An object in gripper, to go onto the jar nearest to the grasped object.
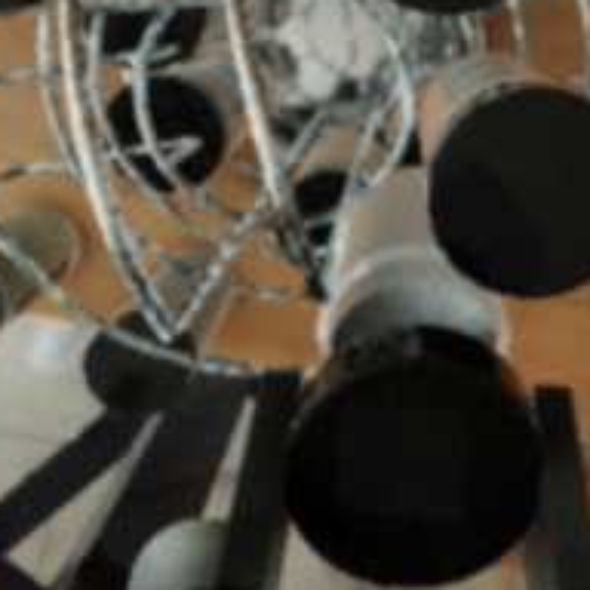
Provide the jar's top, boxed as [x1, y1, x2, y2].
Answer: [318, 278, 508, 450]
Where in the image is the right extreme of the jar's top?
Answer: [509, 363]
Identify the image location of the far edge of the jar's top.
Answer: [416, 450]
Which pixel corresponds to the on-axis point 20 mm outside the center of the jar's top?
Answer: [415, 423]
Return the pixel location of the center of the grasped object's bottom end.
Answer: [415, 435]
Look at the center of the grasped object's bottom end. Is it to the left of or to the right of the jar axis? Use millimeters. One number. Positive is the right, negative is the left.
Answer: 0
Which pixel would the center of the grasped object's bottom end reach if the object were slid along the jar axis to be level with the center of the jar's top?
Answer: [413, 374]
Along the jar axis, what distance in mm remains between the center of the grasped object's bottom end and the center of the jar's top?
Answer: 21 mm
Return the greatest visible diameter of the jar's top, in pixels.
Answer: 191 px
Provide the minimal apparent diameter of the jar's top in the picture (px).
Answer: 171 px
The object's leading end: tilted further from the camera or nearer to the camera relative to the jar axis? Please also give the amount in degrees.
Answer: Further, 1°
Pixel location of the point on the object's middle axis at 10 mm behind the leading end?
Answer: [415, 470]
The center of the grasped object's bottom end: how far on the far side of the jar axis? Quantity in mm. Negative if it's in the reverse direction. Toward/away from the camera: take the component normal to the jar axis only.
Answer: 2
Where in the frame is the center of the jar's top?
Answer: [414, 367]
